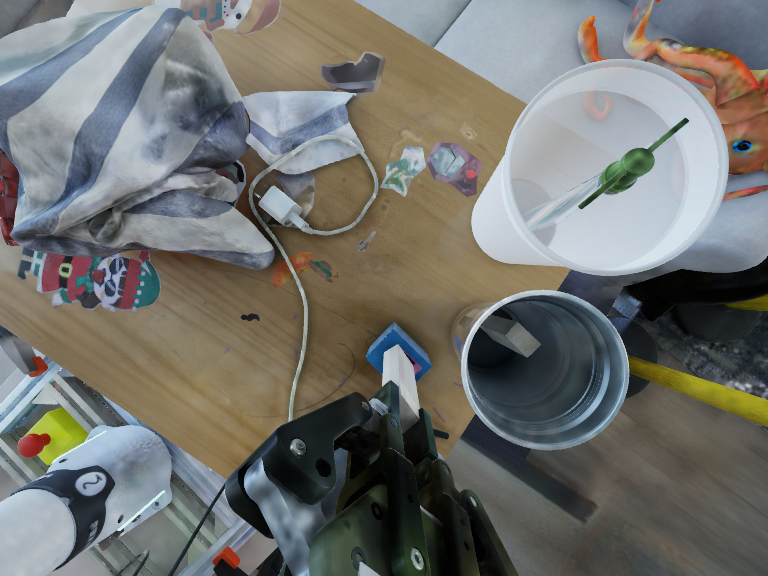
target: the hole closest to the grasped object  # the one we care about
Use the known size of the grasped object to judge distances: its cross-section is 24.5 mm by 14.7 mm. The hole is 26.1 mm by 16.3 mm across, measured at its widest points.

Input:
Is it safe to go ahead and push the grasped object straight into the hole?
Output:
No. Swing the grasped object's tail end 12° up in the image, pivoting on its leading end. Twist it 13° counterclockwise, as seen from its tail end. Shift the grasped object 0.004 m right and 0.005 m down in the image. Then slide it straight in.
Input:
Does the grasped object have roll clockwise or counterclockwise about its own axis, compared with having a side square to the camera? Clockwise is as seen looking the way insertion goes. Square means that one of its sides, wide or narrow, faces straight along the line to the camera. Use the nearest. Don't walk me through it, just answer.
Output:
Counterclockwise
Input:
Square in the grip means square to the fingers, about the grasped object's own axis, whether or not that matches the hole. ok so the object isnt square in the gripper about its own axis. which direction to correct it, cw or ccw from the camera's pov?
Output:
ccw
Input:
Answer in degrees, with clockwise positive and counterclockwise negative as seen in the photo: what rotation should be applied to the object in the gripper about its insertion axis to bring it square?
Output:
-12°
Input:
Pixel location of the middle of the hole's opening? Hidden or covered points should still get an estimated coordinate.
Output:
[403, 363]
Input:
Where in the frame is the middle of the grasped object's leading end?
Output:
[398, 359]
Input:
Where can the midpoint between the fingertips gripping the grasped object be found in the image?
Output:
[398, 406]
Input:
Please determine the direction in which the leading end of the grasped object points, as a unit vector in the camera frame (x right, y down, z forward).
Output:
[0.02, -0.22, 0.98]
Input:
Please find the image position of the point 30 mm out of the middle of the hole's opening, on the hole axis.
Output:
[403, 374]
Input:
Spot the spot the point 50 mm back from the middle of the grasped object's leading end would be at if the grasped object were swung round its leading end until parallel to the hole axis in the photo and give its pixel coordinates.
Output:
[398, 377]
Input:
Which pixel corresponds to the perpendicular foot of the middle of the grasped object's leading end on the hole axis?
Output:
[403, 365]
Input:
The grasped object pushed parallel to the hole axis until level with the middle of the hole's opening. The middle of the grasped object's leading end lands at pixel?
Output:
[398, 357]
